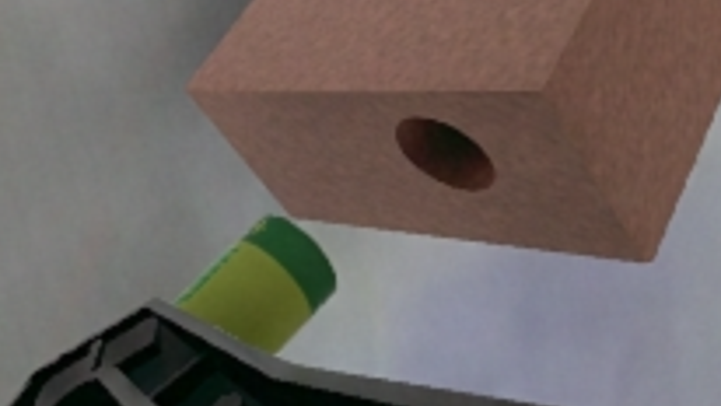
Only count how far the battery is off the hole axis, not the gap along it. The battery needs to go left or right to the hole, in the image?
Right

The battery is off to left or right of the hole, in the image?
Left

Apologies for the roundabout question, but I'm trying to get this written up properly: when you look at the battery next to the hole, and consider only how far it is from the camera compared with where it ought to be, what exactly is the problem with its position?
It's too far from the camera

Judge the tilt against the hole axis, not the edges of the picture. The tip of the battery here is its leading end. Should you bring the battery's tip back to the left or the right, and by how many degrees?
The left, 11°

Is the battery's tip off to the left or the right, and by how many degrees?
The right, 11°
